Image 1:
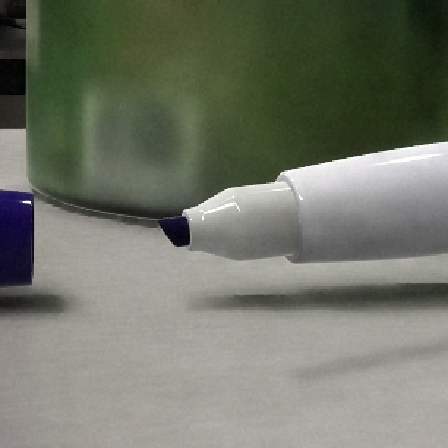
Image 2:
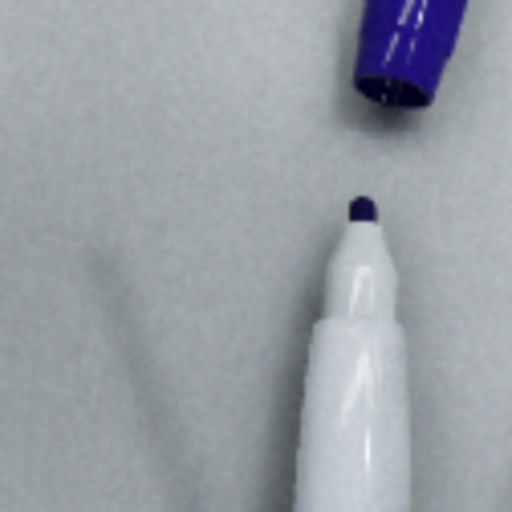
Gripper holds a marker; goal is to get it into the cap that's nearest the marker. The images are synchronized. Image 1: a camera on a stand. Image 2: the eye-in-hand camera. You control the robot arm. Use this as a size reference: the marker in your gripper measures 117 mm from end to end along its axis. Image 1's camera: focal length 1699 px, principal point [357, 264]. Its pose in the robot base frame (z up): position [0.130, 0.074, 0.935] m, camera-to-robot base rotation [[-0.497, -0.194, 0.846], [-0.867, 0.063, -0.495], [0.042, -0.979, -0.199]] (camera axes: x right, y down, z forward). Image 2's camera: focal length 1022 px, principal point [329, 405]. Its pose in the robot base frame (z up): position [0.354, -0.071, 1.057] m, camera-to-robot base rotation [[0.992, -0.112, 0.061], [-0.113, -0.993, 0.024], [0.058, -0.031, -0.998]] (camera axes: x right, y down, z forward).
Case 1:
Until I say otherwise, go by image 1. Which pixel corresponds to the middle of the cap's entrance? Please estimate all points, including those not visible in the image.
[32, 239]
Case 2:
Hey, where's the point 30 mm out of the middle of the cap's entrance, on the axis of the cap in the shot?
[223, 241]
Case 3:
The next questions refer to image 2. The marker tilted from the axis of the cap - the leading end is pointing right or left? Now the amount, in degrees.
left, 12°
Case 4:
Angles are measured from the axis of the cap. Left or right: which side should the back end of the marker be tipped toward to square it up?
Left
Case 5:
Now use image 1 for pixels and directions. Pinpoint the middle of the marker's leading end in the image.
[157, 228]
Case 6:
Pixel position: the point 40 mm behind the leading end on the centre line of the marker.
[391, 199]
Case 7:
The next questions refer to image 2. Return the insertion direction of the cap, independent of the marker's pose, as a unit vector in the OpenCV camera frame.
[0.25, -0.97, 0.05]
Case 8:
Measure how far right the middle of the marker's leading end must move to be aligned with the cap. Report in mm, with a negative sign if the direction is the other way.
0.5
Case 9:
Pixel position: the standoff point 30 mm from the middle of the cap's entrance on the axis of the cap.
[349, 261]
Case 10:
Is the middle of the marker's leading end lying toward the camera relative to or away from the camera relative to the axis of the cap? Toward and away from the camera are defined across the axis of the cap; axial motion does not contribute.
toward
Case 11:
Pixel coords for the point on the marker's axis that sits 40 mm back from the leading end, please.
[353, 434]
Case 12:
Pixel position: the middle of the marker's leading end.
[362, 198]
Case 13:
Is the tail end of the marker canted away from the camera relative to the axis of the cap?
no
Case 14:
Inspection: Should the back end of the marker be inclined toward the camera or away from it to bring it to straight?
The back end should be inclined 5° away from the camera.
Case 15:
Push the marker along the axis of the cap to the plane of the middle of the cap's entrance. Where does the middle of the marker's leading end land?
[390, 87]
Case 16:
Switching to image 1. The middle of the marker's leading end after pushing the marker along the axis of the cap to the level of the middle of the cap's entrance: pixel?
[32, 227]
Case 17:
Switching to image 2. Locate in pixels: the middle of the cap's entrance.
[392, 92]
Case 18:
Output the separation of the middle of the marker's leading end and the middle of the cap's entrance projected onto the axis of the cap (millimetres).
19.5 mm
